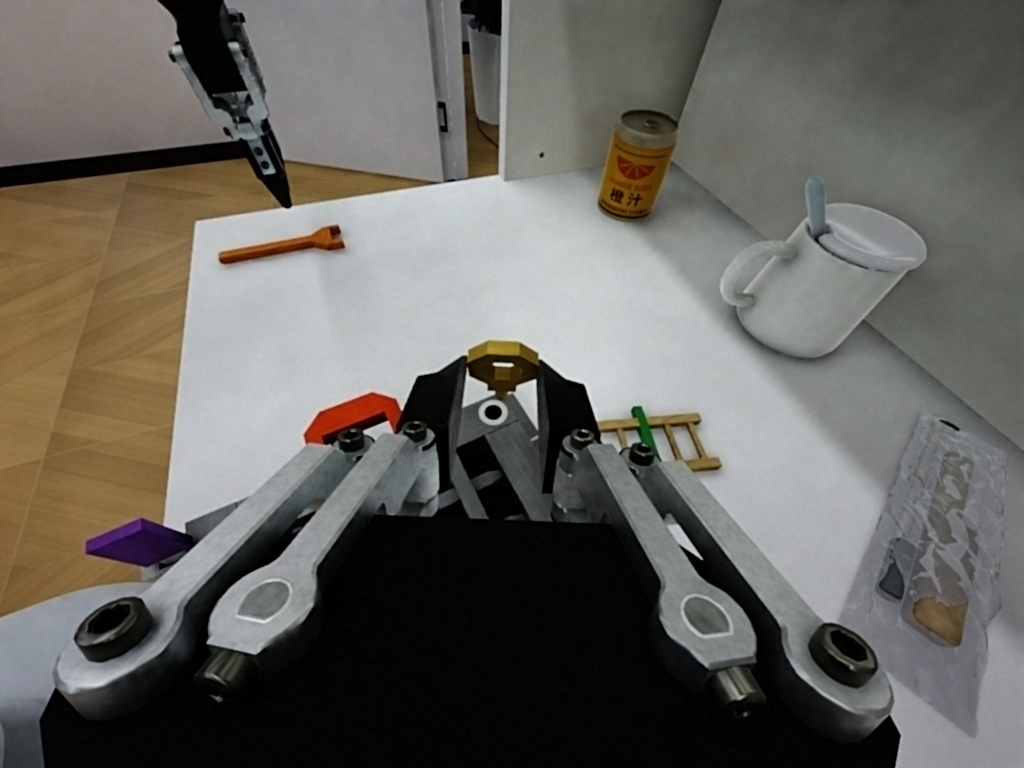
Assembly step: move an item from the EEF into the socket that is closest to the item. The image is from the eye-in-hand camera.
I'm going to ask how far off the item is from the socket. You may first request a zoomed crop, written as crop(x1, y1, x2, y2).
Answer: crop(410, 340, 560, 490)
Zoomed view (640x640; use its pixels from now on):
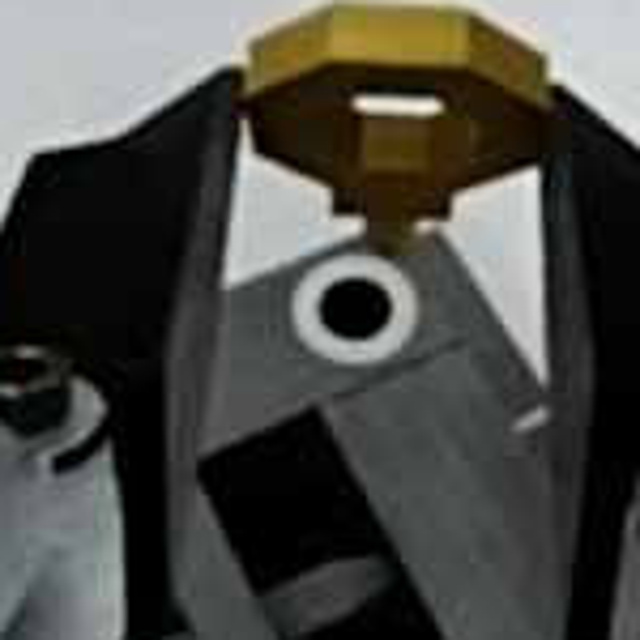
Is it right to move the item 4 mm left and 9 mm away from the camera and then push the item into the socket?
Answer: No. Swing the item's back end 11° away from the camera, pivoting on its lower end. Then make that move, and slide it straight in.
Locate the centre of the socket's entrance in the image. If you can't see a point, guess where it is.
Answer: (355, 308)
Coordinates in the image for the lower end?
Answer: (390, 245)
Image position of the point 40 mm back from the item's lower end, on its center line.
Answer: (398, 65)
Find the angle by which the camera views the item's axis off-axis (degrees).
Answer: 22°
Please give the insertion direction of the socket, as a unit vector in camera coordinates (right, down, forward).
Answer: [-0.05, 0.57, 0.82]
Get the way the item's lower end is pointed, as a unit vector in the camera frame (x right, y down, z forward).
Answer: [-0.04, 0.41, 0.91]
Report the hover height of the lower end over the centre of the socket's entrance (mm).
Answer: 28 mm
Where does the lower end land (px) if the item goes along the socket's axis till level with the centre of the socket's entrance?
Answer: (384, 371)
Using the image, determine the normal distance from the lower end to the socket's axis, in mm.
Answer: 9 mm
